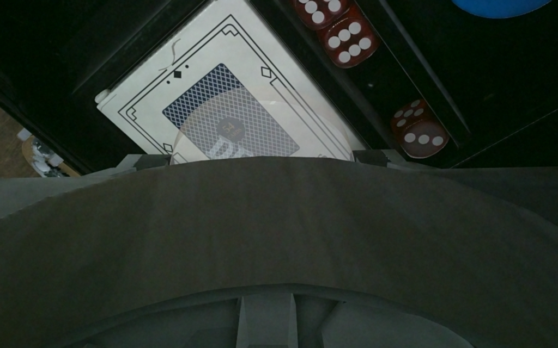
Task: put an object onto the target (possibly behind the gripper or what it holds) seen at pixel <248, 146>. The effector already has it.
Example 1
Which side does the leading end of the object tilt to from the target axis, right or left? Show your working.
Leading end at [262, 162]
10 mm back along its center line: [263, 181]
If it were straight, that would be at [259, 179]
The difference has a component of 3.9 px right
At about 3.07 px/mm, that's 3.9 / 3.07 = 1.3 mm
Its rear end leans asin(1.3 / 10) = 7° that way, so its leading end points left
Final answer: Left

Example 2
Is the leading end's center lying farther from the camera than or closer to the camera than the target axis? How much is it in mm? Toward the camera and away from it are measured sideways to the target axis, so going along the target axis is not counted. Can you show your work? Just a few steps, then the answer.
Leading end at [262, 162], target at [248, 146]
Gap along the axis ≈ 5.9 mm
Pushed straight on, it lands at [264, 153]
Its miss has a component of 4.0 px farther from the camera
Scale that way ≈ 2.41 px/mm
Offset = 4.0 / 2.41 = 1.7 mm
Final answer: 1.7 mm farther

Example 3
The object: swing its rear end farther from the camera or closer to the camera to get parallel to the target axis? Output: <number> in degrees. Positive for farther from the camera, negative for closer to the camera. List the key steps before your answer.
If it were straight, the object would be seen about 33° from end-on
It's seen about 38° from end-on
Its rear end leans 38 - 33 = 5° farther from the camera, so its leading end points closer to the camera
Final answer: -5
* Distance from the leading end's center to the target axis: 6.0 mm
